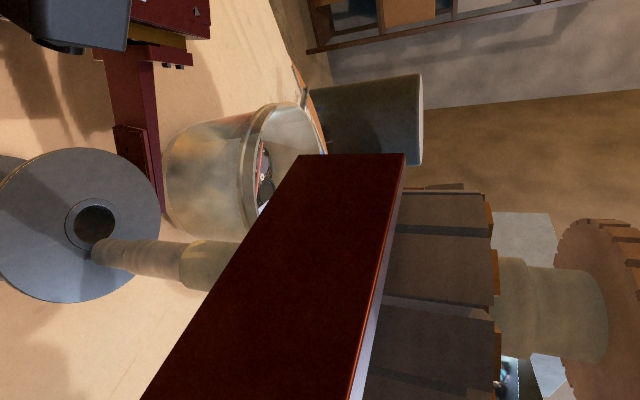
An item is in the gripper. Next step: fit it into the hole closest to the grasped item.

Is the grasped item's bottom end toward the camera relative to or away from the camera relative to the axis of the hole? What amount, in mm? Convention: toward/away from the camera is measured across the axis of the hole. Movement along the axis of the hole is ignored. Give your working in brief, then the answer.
Leading end at [104, 251], hole at [95, 224]
Gap along the axis ≈ 2.9 mm
Pushed straight in, it lands at [99, 251]
Its miss has a component of 9.7 px away from the camera
Scale that way ≈ 2.89 px/mm
Offset = 9.7 / 2.89 = 3.4 mm
Final answer: 3.4 mm away
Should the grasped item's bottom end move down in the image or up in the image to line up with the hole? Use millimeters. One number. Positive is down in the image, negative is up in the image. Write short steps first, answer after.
Leading end at [104, 251], hole at [95, 224]
Gap along the axis ≈ 2.9 mm
Pushed straight in, it lands at [99, 251]
Its miss has a component of 26.9 px down in the image
Scale that way ≈ 2.81 px/mm
Offset = 26.9 / 2.81 = 9.6 mm
Final answer: -9.6
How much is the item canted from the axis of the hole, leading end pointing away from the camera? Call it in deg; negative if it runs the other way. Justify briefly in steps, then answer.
Leading end at [104, 251]
50 mm back along its center line: [211, 265]
If it were straight, that would be at [212, 264]
The difference has a component of 1.0 px toward the camera
At about 2.32 px/mm, that's 1.0 / 2.32 = 0.4 mm
Its back end leans asin(0.4 / 50) = 0° that way
Final answer: 0
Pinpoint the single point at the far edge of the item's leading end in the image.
[118, 252]
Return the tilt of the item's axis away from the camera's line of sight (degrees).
32
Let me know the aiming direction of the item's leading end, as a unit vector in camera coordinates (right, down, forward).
[-0.92, -0.02, 0.38]
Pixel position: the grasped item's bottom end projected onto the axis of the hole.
[100, 224]
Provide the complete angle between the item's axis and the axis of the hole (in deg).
1
